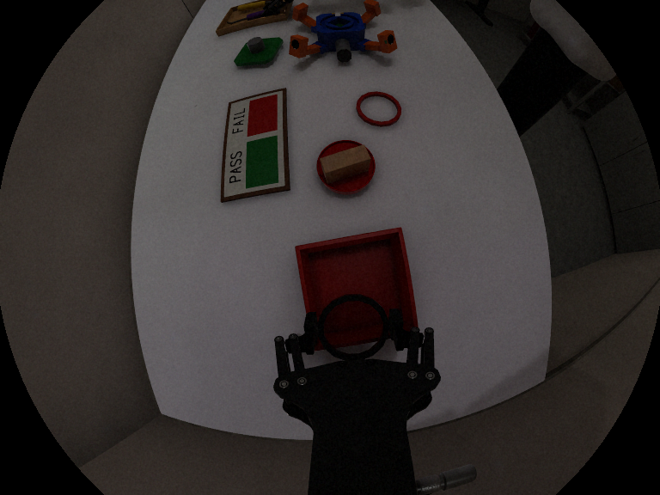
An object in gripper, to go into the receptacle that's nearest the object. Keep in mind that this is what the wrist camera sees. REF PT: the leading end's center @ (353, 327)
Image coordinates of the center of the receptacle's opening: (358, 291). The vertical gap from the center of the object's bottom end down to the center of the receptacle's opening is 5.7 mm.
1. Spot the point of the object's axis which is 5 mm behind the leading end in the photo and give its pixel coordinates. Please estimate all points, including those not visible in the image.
(353, 329)
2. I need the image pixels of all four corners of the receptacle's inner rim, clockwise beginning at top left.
(299, 249), (398, 231), (414, 329), (316, 347)
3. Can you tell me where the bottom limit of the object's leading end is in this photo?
(352, 358)
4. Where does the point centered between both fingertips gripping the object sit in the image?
(353, 318)
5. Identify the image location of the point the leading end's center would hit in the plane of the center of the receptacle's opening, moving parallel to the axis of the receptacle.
(353, 325)
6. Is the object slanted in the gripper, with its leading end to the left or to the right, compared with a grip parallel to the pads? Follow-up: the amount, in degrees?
Unclear from this view: somewhere between 8° left and 27° right. I'd look again from closer, or from another side.
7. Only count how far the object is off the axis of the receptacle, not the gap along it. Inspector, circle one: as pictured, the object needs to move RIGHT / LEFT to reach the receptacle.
Right
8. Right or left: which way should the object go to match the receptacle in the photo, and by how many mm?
Right, 4.0 mm
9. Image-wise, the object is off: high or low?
Low
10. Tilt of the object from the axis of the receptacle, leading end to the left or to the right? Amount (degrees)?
Unclear from this view: somewhere between 18° left and 15° right. I'd look again from closer, or from another side.
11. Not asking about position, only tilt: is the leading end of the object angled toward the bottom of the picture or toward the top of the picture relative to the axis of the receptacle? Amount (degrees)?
Hard to tell from this view: probably between 13° up and 19° down. I'd look again from closer, or from another side.
